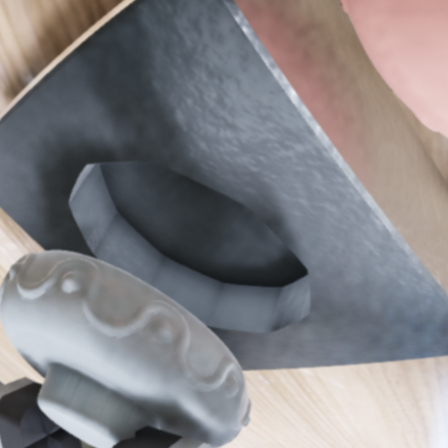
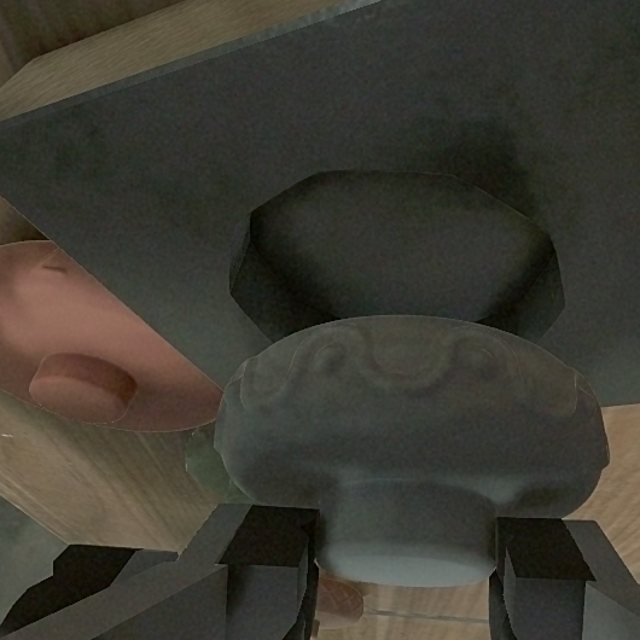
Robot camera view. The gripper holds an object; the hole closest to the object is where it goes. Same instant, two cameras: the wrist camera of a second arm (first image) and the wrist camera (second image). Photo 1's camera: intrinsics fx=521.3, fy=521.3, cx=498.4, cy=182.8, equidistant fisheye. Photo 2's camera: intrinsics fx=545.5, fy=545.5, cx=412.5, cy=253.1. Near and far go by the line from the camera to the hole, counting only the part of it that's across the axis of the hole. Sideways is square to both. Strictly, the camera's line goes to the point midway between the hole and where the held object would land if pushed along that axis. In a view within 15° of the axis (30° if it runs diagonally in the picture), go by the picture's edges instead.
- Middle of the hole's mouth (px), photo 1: (184, 261)
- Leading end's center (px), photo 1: (135, 330)
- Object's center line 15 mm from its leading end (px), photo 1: (108, 387)
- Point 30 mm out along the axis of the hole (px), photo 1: (138, 373)
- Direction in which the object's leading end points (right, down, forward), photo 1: [0.04, -0.66, 0.75]
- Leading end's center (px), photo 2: (413, 396)
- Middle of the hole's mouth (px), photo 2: (394, 299)
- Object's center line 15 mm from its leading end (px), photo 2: (408, 486)
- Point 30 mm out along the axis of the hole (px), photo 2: (378, 446)
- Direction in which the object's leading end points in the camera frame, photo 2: [0.05, -0.77, 0.64]
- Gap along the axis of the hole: 20.3 mm
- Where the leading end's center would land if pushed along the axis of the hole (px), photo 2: (419, 303)
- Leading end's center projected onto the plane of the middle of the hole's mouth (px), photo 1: (166, 258)

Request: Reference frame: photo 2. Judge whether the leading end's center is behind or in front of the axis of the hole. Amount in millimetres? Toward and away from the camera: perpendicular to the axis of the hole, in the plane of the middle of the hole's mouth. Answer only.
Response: 0.5 mm behind

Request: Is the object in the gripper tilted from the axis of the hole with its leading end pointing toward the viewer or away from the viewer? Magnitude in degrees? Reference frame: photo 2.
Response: 4 degrees toward

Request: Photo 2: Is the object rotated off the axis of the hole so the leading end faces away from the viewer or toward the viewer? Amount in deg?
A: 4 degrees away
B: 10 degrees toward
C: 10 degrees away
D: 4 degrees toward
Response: D

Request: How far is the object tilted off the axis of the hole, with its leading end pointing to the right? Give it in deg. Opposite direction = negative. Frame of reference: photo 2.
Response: -1

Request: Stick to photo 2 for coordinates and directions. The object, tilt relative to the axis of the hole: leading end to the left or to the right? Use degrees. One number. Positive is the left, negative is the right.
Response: +1

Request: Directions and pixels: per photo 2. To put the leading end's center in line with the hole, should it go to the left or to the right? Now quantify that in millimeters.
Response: 5.0 mm left

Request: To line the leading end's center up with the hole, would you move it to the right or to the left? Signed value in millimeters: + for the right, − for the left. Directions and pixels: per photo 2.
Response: -5.0
